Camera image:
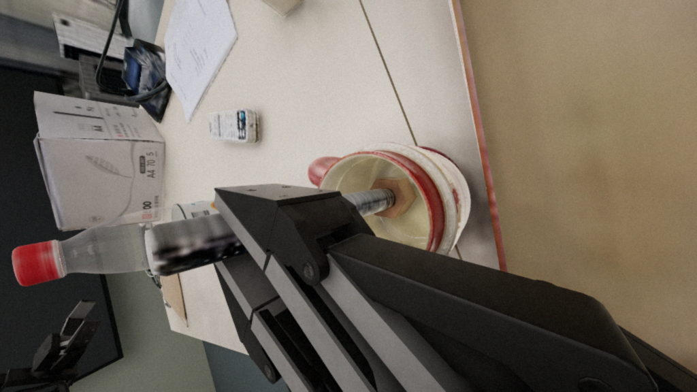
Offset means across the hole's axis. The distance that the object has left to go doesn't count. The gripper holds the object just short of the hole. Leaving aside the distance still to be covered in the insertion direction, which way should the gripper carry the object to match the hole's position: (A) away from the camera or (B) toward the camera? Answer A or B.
A
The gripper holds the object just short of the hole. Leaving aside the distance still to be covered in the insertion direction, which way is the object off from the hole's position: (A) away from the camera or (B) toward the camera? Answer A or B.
B
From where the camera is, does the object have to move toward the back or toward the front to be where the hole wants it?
back
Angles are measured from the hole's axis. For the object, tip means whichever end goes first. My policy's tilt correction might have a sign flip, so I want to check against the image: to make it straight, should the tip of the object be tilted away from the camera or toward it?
The tip should be tilted away from the camera.
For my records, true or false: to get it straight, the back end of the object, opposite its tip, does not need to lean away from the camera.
True
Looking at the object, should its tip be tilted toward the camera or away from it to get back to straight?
away
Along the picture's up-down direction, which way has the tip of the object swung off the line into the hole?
Downward
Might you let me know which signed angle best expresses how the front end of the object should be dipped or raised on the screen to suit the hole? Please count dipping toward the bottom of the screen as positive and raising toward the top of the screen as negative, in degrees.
-2°
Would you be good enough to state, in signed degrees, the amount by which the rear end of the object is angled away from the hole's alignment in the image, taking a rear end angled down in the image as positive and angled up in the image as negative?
-2°
